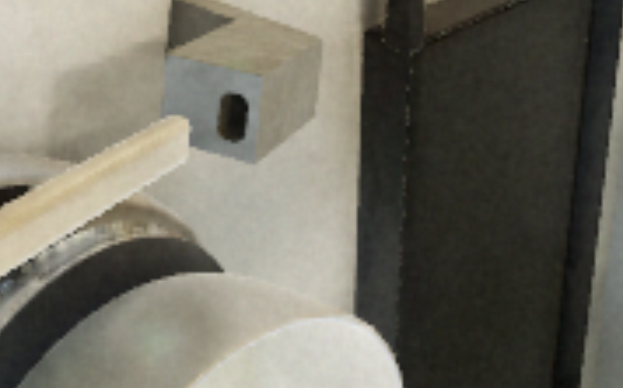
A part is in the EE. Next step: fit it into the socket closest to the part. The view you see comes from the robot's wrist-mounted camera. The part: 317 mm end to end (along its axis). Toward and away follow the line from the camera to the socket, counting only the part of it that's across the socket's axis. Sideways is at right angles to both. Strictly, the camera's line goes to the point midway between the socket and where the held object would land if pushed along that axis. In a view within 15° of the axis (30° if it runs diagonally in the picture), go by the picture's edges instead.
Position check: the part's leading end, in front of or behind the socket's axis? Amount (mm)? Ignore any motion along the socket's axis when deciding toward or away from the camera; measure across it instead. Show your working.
Leading end at [182, 135], socket at [232, 117]
Gap along the axis ≈ 20.9 mm
Pushed straight in, it lands at [212, 116]
Its miss has a component of 17.0 px away from the viewer
Scale that way ≈ 2.71 px/mm
Offset = 17.0 / 2.71 = 6.3 mm
So: 6.3 mm behind
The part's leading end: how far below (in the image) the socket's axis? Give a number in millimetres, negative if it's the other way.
-3.7
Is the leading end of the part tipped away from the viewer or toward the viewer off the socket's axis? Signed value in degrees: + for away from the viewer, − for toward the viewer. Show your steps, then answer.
Leading end at [182, 135]
50 mm back along its center line: [74, 196]
If it were straight, that would be at [93, 192]
The difference has a component of 19.7 px away from the viewer
At about 3.04 px/mm, that's 19.7 / 3.04 = 6.5 mm
Its rear end leans asin(6.5 / 50) = 7° that way, so its leading end points toward the viewer
So: -7
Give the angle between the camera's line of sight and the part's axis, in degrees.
40
